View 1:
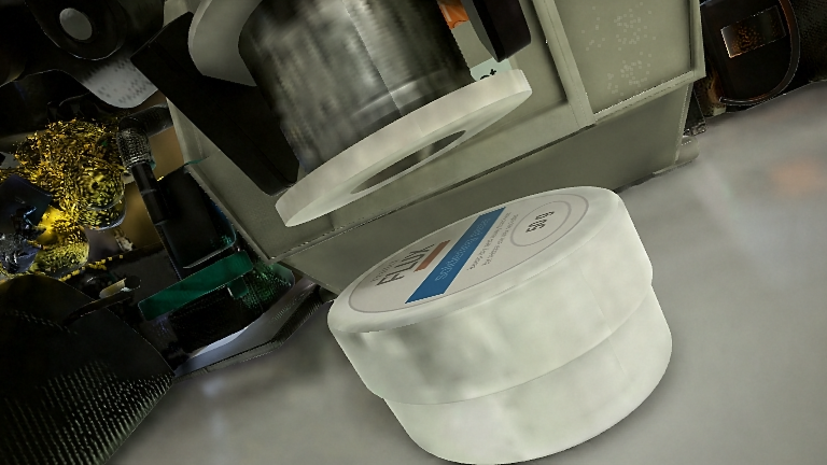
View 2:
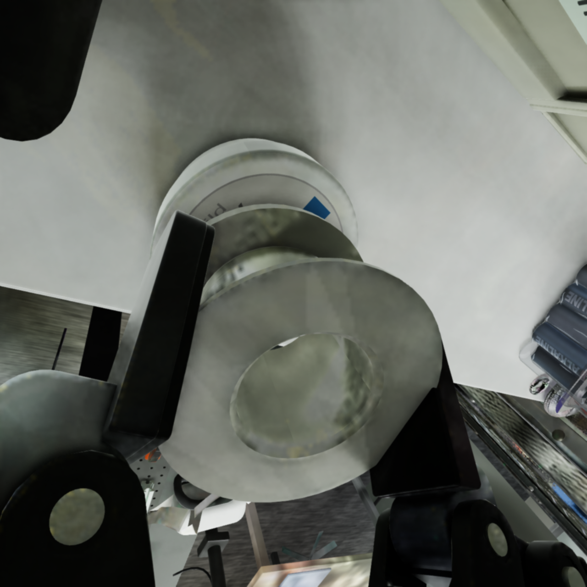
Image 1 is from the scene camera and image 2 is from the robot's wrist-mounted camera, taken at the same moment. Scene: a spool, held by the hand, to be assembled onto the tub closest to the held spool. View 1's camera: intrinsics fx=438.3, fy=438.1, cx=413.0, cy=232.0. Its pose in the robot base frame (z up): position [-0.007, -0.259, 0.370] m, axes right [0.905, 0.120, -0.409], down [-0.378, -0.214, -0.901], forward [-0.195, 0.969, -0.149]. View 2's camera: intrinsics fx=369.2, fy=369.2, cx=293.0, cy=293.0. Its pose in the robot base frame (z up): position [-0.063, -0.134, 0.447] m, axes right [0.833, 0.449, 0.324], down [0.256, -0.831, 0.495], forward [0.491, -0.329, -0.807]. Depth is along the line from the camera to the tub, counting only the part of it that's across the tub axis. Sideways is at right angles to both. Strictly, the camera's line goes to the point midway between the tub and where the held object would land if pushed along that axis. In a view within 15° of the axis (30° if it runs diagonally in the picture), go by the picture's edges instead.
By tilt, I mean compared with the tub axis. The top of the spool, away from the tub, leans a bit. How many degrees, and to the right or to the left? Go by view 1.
4° to the left
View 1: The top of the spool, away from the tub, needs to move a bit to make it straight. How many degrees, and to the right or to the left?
4° to the right
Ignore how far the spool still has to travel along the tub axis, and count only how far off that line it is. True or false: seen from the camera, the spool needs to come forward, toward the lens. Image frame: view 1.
False
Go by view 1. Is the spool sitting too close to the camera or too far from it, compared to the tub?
Too close
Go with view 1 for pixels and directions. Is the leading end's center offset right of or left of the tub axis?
left
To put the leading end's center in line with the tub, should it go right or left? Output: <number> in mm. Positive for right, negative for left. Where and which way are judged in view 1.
3.4
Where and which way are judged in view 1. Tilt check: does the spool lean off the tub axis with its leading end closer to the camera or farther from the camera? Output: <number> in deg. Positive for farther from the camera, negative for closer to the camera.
-5
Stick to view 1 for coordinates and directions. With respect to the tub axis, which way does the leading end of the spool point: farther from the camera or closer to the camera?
closer
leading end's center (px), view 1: (407, 163)
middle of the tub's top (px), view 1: (461, 244)
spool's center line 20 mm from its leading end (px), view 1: (360, 73)
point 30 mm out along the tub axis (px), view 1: (404, 113)
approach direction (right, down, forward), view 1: [0.41, 0.90, 0.15]
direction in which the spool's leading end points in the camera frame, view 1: [0.47, 0.88, 0.06]
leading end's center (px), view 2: (268, 308)
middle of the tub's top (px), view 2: (263, 264)
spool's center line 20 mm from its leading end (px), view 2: (289, 350)
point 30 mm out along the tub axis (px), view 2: (296, 319)
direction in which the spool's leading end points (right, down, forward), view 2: [-0.29, -0.41, 0.87]
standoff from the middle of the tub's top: 20.5 mm
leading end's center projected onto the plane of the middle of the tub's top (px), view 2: (249, 272)
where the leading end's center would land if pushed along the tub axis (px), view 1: (448, 254)
